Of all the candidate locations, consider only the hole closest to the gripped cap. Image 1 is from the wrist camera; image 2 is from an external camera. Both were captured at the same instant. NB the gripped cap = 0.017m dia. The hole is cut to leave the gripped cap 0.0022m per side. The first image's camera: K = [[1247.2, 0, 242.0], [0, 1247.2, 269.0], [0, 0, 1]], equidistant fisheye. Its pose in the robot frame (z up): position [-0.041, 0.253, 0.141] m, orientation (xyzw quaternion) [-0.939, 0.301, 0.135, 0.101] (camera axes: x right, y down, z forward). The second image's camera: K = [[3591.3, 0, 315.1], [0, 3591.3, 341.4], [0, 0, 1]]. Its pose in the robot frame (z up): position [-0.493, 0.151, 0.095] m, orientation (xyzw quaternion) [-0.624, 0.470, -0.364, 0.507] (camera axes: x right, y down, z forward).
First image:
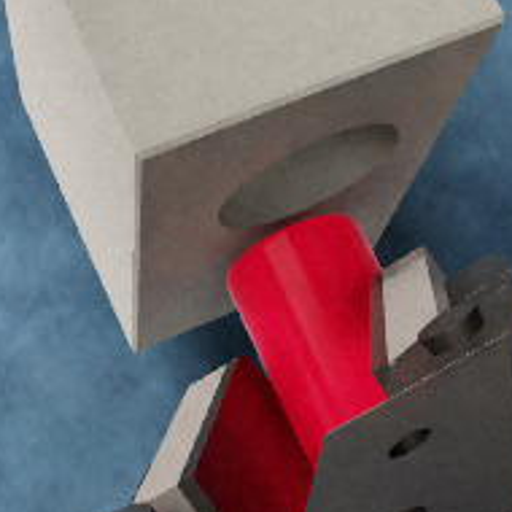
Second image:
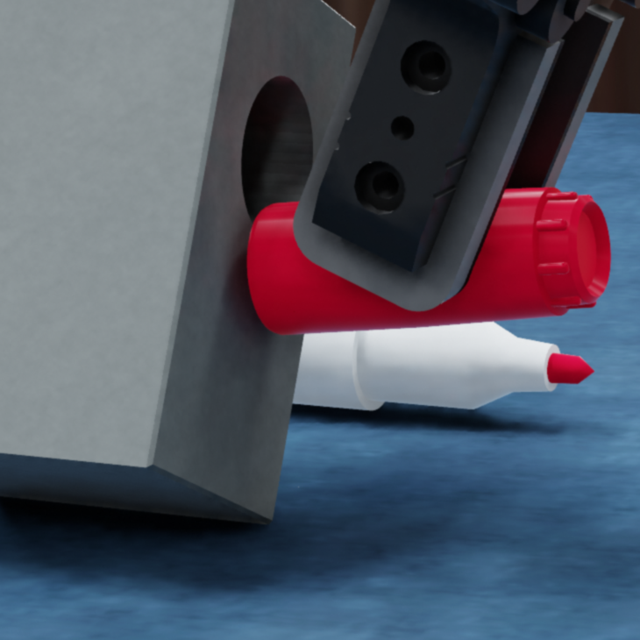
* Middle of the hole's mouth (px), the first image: (309, 177)
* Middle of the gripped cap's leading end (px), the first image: (291, 253)
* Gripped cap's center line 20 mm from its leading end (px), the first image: (366, 404)
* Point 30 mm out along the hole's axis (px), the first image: (437, 432)
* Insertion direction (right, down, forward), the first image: [-0.42, -0.87, 0.24]
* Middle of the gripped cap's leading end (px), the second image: (275, 269)
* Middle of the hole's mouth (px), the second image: (277, 158)
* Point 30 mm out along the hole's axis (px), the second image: (491, 170)
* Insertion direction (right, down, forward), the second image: [-0.90, -0.07, 0.42]
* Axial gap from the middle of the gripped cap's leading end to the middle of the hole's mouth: 3 mm
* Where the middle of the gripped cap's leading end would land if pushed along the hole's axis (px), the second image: (253, 267)
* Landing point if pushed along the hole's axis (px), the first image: (280, 230)

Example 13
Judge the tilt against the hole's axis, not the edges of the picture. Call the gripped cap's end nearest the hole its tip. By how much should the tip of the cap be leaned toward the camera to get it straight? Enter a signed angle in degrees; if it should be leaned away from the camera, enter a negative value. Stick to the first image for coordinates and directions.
7°

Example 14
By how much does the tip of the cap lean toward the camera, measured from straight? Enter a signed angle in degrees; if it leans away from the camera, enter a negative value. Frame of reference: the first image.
-7°

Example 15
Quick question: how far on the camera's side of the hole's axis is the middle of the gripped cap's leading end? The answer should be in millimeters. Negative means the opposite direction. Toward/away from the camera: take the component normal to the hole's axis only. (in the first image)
-14

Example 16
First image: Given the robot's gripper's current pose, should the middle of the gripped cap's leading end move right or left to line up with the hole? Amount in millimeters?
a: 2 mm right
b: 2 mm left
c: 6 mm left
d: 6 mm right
d

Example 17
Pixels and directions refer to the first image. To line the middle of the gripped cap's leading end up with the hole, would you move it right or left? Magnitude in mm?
Right, 6 mm
